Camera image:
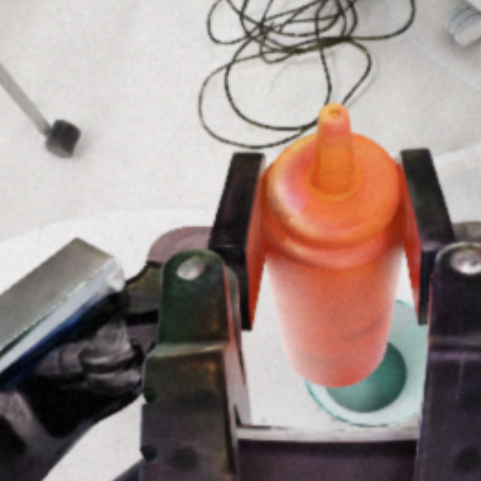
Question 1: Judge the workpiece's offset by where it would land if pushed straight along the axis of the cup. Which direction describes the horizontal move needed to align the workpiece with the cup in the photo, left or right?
Right
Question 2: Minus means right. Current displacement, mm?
13.2 mm
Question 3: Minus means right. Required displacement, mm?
-13.2 mm
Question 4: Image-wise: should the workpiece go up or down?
Down
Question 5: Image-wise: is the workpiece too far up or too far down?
Too far up
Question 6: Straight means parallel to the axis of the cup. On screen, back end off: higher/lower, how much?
Higher, 10°
